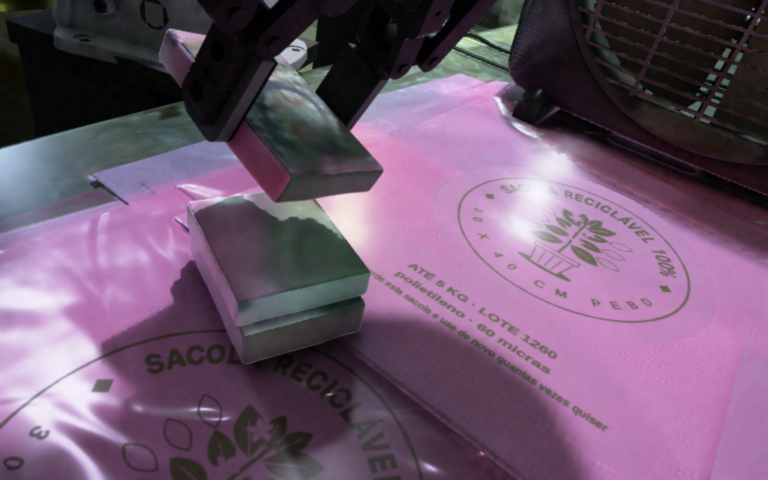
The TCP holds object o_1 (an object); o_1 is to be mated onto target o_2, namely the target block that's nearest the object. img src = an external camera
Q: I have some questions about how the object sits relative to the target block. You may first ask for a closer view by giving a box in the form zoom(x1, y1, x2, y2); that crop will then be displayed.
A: zoom(80, 0, 440, 360)
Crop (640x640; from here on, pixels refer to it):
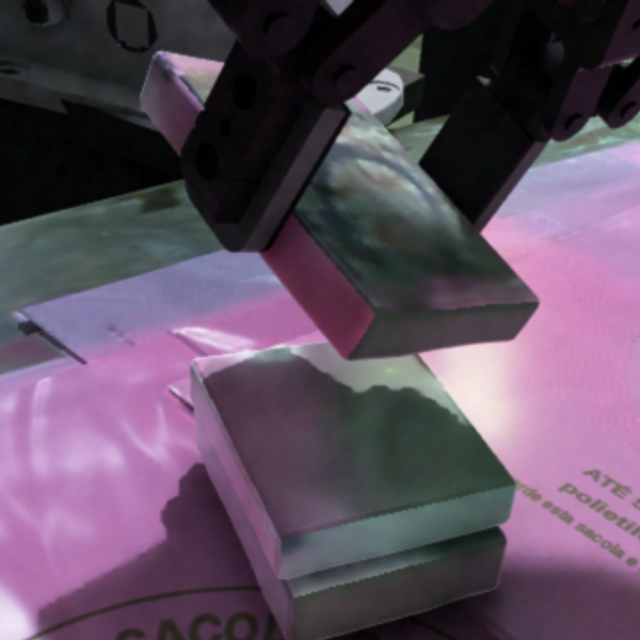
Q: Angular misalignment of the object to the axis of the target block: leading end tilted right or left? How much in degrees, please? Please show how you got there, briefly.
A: Leading end at [333, 229]
10 mm back along its center line: [352, 194]
If it were straight, that would be at [335, 188]
The difference has a component of 17.4 px right
At about 4.65 px/mm, that's 17.4 / 4.65 = 3.7 mm
Its upper end leans asin(3.7 / 10) = 22° that way, so its leading end points left
So: left, 22 deg
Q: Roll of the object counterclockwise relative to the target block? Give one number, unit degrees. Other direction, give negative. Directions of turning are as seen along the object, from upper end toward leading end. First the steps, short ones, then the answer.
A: Across its leading end, its midline runs from [238, 117] to [438, 355]
Matched to the target block, that would run from [281, 127] to [395, 354]
So it's rolled about 17° counterclockwise
So: 17
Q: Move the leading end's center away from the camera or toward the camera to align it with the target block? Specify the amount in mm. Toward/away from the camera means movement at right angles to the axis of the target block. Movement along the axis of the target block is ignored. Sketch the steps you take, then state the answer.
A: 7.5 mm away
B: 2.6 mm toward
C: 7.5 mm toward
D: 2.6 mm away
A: Leading end at [333, 229], target block at [349, 417]
Gap along the axis ≈ 46.9 mm
Pushed straight on, it lands at [321, 397]
Its miss has a component of 17.6 px away from the camera
Scale that way ≈ 2.35 px/mm
Offset = 17.6 / 2.35 = 7.5 mm
So: C
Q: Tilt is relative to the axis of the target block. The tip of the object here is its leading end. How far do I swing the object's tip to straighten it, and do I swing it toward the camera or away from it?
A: 3°, toward the camera
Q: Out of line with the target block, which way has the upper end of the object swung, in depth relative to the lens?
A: Toward the lens
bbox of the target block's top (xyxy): [186, 327, 523, 540]
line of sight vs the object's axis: 63 deg
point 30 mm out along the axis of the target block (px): [359, 314]
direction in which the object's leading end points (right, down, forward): [-0.55, 0.67, 0.50]
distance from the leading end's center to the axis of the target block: 10.6 mm
